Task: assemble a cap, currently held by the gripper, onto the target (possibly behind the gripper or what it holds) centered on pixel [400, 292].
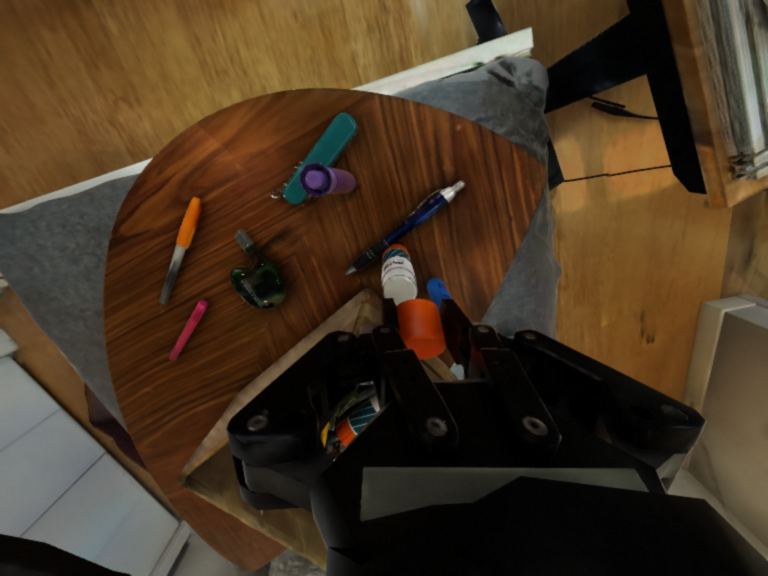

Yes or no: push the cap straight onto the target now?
No. Tilt the cap's rear end 30 degrees towards the camera, pivoting on its leading end. Move the cap 8.0 mm left and 2.3 mm towards the camera. Then slide it straight on.
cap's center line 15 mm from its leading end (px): [418, 333]
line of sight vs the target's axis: 22 degrees
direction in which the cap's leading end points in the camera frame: [-0.03, -0.78, 0.63]
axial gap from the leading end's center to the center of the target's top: 29.2 mm
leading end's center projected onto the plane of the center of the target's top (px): [412, 293]
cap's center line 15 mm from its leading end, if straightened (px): [417, 323]
